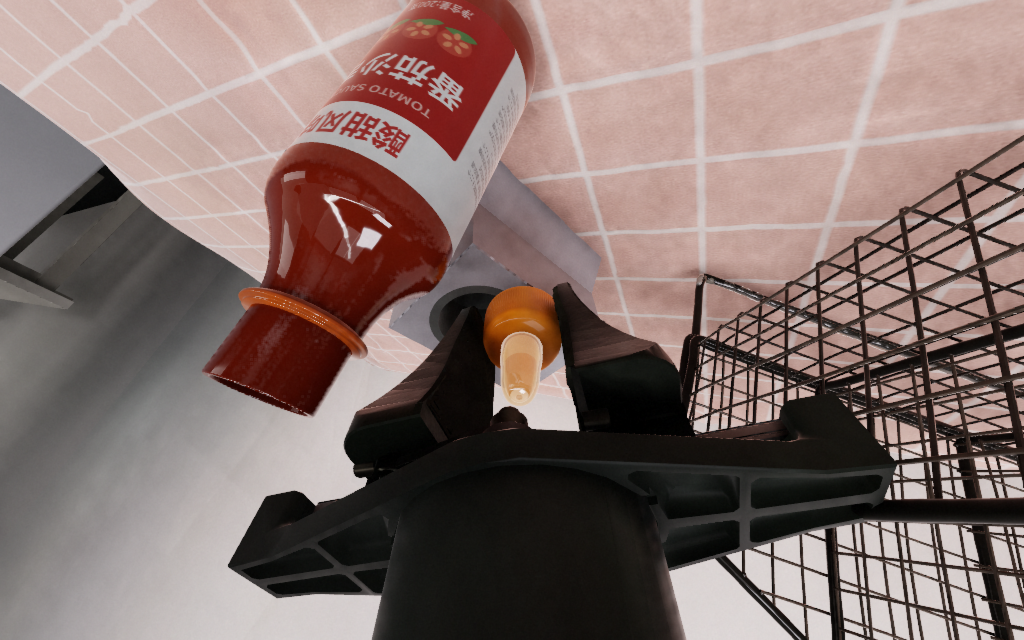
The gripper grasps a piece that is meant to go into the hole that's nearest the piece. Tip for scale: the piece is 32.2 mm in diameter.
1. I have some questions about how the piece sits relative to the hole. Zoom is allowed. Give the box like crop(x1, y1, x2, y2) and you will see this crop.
crop(360, 150, 690, 480)
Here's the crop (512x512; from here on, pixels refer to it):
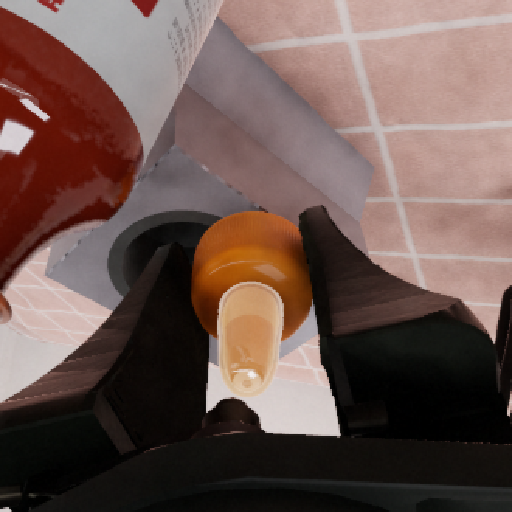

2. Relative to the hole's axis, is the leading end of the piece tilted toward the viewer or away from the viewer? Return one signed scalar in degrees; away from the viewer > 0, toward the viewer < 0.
14

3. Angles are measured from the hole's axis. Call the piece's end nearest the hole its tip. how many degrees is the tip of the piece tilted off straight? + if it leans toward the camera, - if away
-14°

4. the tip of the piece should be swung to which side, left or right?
left

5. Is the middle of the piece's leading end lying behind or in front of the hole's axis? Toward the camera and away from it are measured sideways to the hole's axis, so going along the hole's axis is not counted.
In front

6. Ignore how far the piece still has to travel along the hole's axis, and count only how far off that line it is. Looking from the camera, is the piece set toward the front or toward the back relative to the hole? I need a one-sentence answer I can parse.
It is set toward the front.

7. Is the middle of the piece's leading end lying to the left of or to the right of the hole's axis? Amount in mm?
19 mm right

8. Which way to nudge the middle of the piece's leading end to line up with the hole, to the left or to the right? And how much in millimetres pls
19 mm left
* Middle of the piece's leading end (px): (253, 263)
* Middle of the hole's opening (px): (184, 269)
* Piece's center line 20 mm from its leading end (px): (253, 304)
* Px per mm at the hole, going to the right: 3.4
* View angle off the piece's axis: 30 deg
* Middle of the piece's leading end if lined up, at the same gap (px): (184, 293)
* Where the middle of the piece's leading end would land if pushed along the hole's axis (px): (251, 240)
